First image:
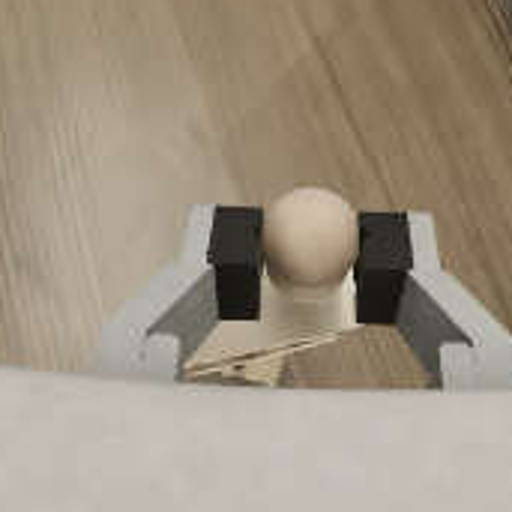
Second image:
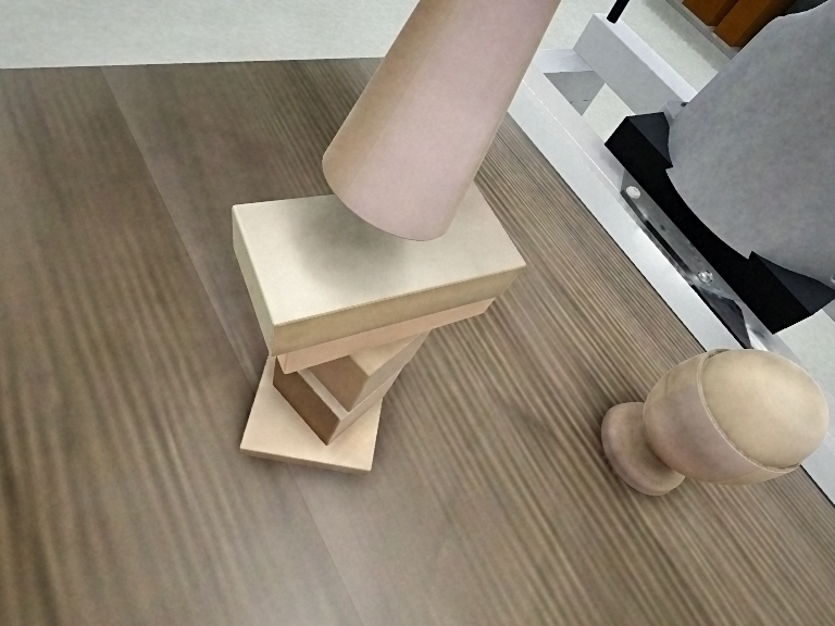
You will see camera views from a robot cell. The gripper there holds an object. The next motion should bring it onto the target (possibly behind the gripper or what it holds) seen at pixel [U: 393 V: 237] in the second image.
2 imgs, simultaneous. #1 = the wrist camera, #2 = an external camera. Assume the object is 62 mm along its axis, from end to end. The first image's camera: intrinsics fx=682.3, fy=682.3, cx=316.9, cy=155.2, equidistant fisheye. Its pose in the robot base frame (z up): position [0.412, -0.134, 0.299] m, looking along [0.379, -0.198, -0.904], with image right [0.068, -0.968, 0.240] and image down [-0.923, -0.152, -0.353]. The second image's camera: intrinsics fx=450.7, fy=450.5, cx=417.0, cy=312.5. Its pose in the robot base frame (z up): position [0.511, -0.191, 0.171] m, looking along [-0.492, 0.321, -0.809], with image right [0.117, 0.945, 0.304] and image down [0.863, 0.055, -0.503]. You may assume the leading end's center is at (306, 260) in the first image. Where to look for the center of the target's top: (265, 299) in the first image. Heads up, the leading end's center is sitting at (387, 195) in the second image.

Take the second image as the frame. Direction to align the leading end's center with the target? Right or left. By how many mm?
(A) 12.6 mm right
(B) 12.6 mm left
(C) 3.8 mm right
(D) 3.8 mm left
C
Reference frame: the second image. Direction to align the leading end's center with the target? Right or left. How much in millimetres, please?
3.8 mm right
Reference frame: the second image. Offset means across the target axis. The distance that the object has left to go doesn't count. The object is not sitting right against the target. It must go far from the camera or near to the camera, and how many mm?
Far from the camera, by 10.7 mm.
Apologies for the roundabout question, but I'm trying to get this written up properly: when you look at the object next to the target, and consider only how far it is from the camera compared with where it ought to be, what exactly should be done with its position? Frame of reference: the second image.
Move it farther from the camera
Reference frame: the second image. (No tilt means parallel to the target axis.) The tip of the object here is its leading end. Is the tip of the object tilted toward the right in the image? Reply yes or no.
no
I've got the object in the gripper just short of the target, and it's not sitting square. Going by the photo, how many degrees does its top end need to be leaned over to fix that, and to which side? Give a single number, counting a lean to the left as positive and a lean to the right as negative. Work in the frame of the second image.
4°
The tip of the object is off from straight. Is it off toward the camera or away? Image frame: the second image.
toward
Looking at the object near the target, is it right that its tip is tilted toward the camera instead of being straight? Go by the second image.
Yes
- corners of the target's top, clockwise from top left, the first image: (156, 272), (346, 235), (370, 323), (177, 367)
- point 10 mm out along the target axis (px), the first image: (271, 294)
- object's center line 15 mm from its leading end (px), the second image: (424, 113)
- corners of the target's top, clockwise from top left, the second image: (230, 203), (473, 177), (529, 265), (273, 325)
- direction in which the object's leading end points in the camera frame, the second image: [-0.41, 0.62, 0.67]
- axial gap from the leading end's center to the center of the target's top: 20.5 mm
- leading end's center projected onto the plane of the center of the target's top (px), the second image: (362, 266)
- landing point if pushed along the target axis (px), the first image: (291, 274)
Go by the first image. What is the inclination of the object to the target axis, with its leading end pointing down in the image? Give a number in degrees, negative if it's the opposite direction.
-9
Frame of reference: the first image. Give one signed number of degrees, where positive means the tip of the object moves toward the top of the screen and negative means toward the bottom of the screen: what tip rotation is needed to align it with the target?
-9
